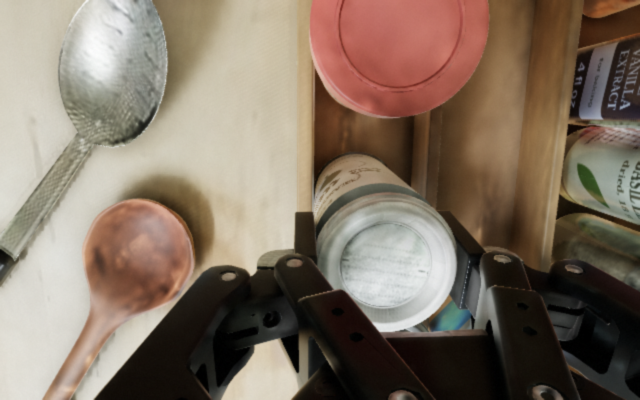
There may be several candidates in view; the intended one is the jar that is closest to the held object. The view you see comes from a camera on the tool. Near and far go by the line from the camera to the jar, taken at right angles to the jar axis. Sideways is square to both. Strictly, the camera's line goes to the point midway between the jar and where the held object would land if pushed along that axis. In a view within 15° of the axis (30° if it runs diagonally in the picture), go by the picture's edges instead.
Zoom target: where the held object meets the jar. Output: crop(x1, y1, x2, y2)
crop(260, 160, 500, 400)
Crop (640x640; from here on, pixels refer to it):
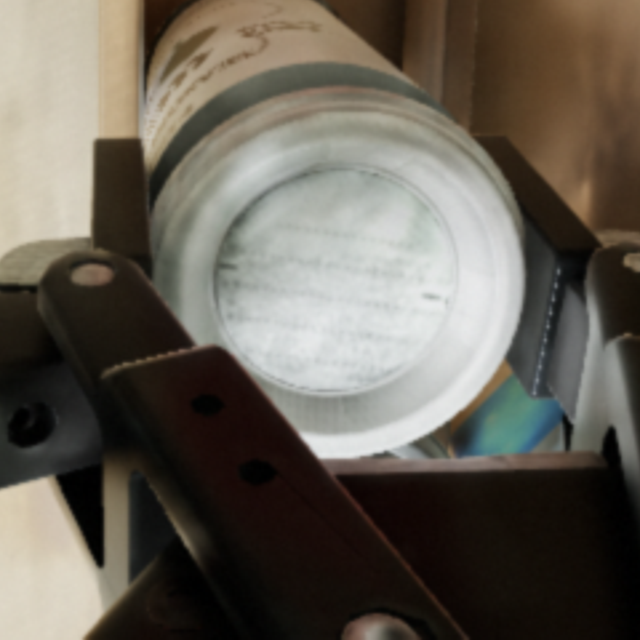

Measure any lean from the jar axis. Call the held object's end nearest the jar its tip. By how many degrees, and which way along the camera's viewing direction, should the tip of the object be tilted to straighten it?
4.3° away from the camera

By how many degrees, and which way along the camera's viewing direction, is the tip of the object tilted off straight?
4.3° toward the camera

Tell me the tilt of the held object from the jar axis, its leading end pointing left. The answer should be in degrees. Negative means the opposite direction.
0.5

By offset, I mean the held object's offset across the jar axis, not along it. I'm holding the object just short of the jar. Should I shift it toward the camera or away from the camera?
I should shift it toward the camera.

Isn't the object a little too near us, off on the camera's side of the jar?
No
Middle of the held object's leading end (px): (331, 274)
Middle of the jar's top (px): (318, 242)
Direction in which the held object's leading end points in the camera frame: [-0.03, -0.26, 0.96]
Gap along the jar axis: 7 mm
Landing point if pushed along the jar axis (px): (324, 256)
